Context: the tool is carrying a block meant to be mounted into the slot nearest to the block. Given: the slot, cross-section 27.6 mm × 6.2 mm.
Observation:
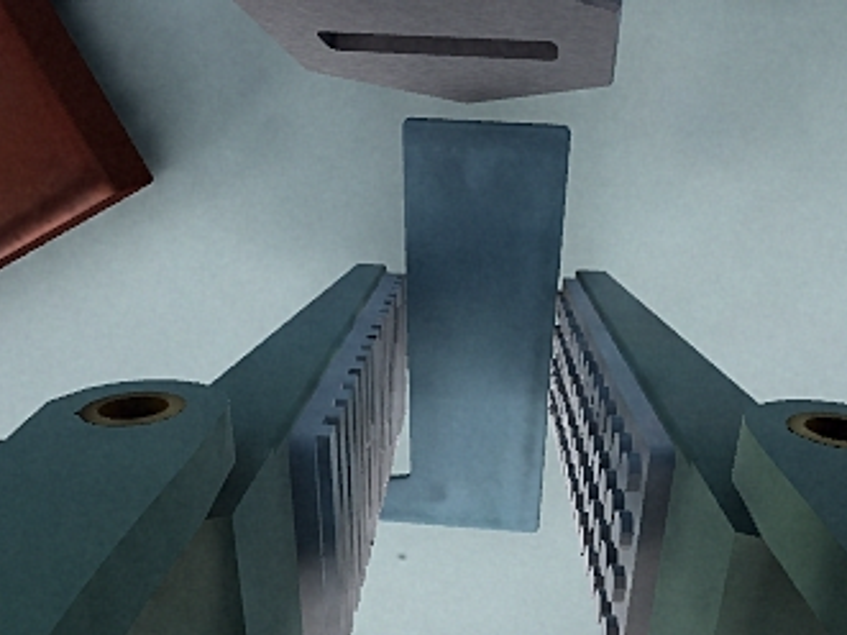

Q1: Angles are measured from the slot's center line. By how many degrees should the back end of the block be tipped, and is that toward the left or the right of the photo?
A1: 1.9°, toward the left.
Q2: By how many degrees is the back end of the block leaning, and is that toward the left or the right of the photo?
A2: 1.9°, toward the right.
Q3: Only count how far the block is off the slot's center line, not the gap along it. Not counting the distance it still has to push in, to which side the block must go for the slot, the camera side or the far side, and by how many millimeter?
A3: To the camera side, 15 mm.
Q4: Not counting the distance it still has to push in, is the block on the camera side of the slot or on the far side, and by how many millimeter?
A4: On the far side, 15 mm.
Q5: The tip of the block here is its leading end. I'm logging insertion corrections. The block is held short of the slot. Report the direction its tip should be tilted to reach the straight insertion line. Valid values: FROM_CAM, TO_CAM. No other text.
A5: FROM_CAM
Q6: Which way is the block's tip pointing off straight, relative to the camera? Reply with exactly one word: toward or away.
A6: toward
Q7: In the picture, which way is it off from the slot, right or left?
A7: right
